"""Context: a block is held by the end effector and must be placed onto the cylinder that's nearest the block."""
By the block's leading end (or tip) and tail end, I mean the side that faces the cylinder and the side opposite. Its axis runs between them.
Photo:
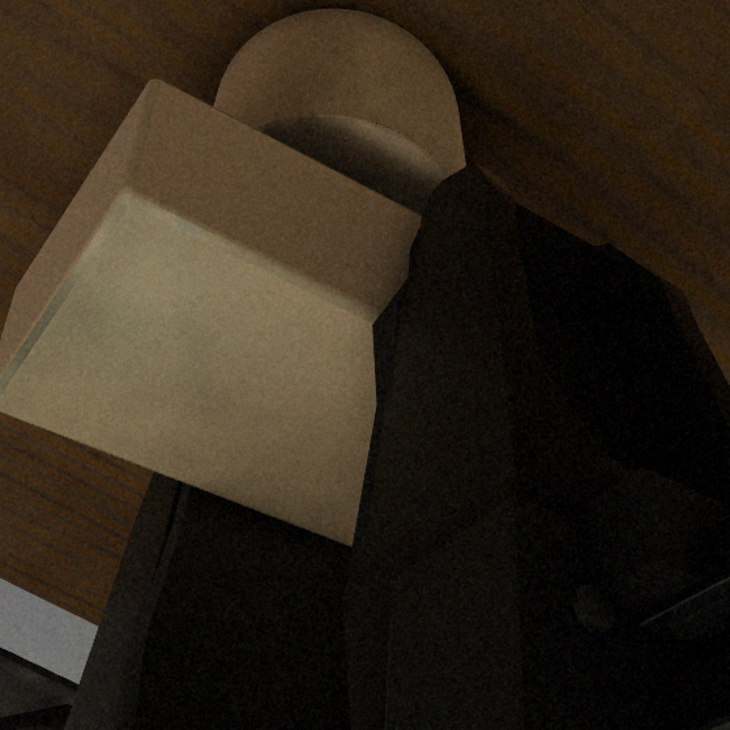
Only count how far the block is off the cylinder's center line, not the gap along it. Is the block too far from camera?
Yes

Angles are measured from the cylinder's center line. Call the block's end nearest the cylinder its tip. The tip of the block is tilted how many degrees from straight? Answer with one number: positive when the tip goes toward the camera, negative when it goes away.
+13°

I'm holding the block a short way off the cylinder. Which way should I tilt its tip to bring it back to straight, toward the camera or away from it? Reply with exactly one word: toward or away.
away

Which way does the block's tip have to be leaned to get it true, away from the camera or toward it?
Away

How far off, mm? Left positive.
-4.1 mm

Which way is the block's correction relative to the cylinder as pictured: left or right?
Left
